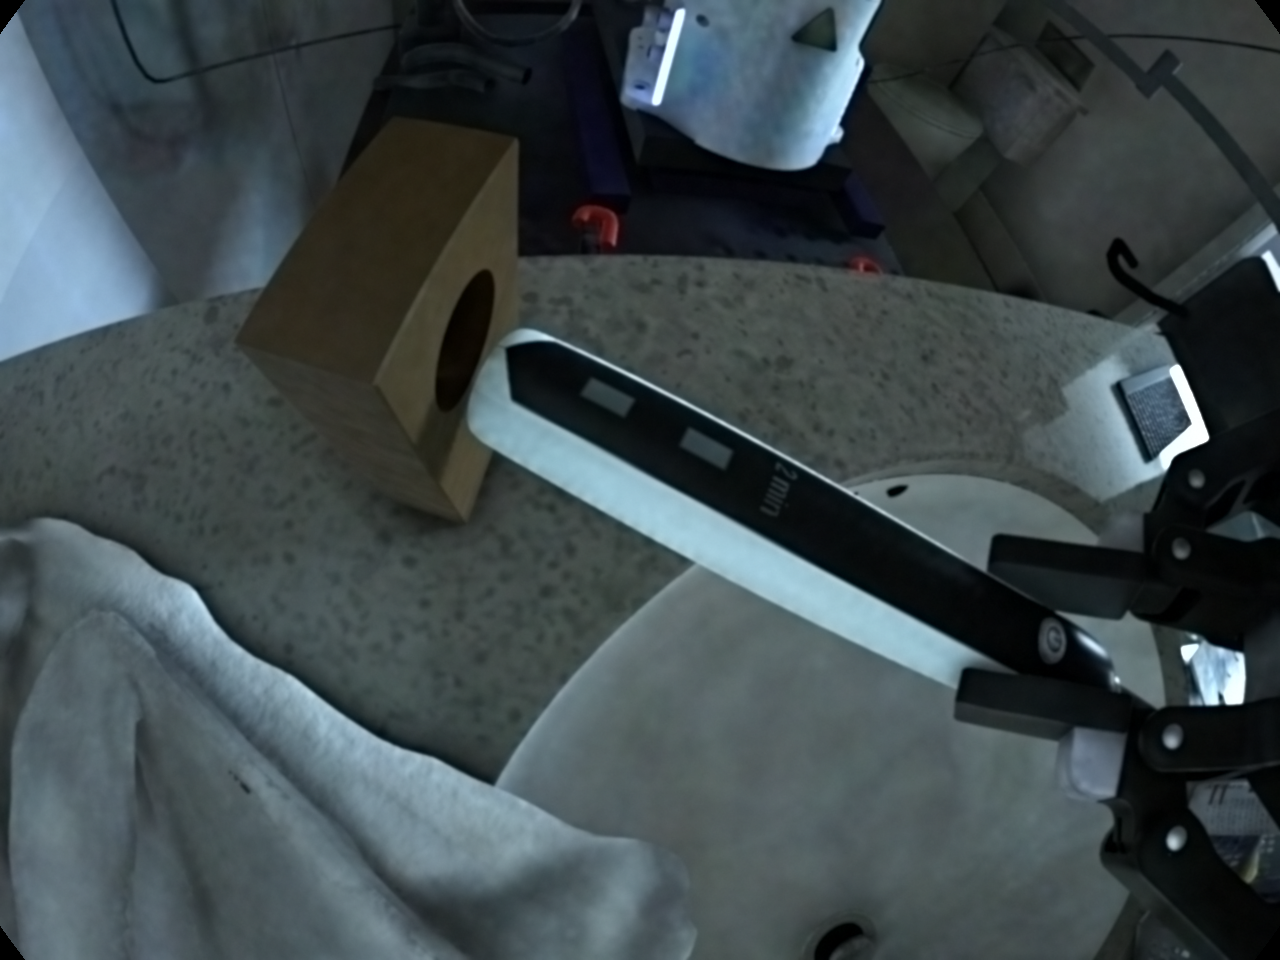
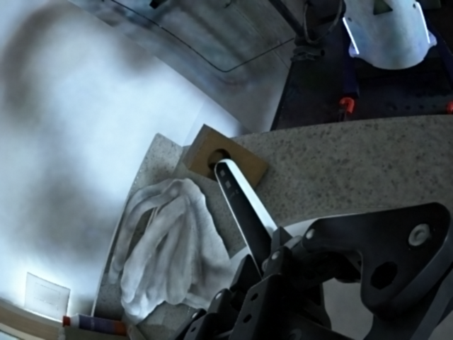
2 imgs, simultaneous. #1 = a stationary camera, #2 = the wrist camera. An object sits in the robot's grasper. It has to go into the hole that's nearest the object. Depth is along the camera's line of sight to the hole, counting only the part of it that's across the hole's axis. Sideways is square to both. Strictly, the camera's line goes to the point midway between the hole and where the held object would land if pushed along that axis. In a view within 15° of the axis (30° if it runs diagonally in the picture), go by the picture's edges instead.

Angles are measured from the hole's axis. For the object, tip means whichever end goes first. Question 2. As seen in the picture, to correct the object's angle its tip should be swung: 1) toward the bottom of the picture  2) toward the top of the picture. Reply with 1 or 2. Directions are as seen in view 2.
1
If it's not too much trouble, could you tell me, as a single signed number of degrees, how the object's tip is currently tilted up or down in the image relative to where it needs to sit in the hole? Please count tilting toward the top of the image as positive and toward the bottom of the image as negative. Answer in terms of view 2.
+12°
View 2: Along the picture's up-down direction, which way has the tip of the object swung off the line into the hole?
Upward
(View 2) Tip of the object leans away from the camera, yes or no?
Yes
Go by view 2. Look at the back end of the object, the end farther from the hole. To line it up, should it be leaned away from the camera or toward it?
Away
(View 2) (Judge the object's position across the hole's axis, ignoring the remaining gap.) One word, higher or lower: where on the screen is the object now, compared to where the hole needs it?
lower
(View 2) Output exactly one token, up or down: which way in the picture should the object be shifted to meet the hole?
up
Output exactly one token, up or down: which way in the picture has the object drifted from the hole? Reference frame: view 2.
down
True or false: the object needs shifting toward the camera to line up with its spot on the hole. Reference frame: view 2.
True
